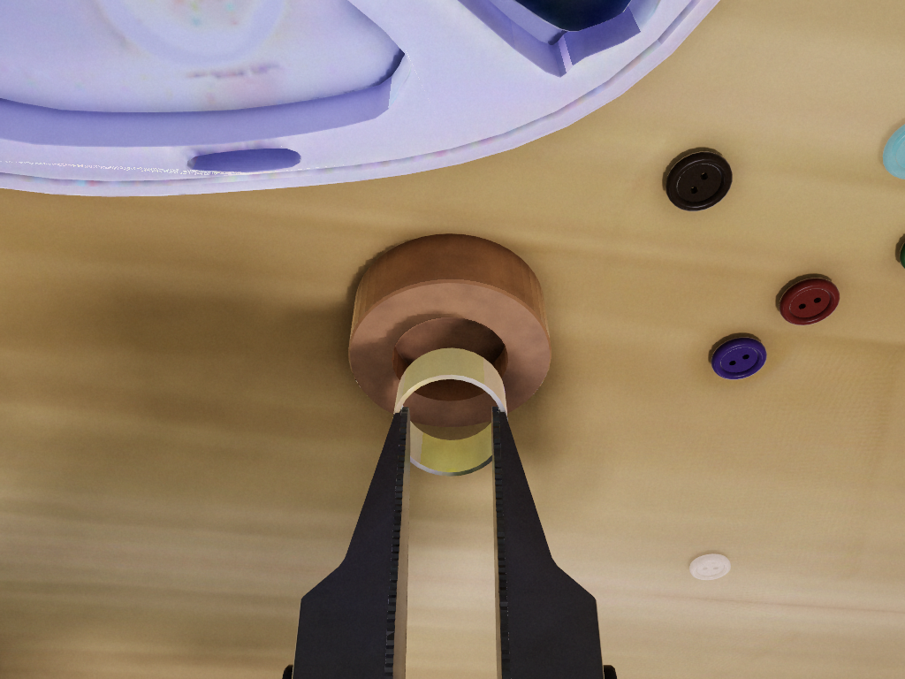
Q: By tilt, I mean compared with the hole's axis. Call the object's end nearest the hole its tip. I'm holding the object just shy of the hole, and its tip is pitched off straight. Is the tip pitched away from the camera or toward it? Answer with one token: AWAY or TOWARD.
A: AWAY

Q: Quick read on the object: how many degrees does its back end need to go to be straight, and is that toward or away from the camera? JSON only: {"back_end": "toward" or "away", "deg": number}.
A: {"back_end": "away", "deg": 19}
